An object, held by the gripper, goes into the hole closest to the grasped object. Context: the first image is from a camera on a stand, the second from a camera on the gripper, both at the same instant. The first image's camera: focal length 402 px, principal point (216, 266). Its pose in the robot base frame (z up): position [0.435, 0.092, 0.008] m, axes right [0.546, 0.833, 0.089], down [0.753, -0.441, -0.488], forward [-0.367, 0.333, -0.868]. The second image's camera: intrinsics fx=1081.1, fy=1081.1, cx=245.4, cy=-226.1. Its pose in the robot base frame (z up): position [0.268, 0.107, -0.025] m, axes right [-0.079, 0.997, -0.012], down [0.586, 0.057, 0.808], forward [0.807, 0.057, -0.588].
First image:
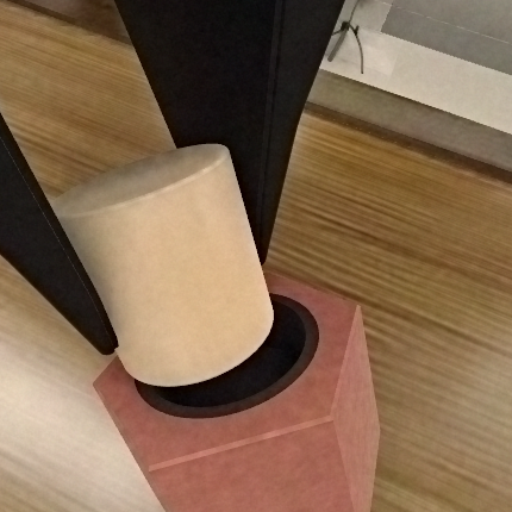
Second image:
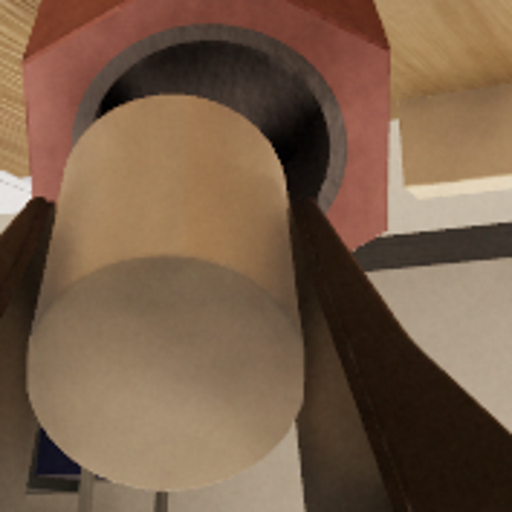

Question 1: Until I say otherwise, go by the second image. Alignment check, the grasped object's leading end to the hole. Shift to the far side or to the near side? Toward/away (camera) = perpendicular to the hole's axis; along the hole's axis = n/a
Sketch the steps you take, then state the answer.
The second image: leading end at (174, 193), hole at (210, 151)
The first image: leading end at (196, 330), hole at (223, 343)
Let g be the gap along the axis, d the offset away from the second image's camera, and s the offset to the right in the second image
s ≈ -4.6 mm
In the second image it looks 5.1 mm out along the axis: 0.55 g + 0.84 d + 0.02 s = 5.1
In the first image it looks 4.0 mm out along the axis: 0.81 g - 0.55 d + 0.21 s = 4.0
Solving: g = 7.1 mm, d = 1.5 mm
So: near side
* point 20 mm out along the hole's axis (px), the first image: (192, 258)
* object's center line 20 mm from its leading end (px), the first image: (159, 235)
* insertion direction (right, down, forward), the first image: [0.28, 0.86, 0.43]
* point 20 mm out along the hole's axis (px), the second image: (211, 248)
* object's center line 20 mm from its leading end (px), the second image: (169, 304)
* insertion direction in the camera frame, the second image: [-0.04, -0.24, 0.97]
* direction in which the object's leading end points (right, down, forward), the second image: [-0.03, -0.25, 0.97]
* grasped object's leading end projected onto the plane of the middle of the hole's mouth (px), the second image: (176, 161)
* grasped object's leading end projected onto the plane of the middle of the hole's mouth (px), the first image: (208, 359)
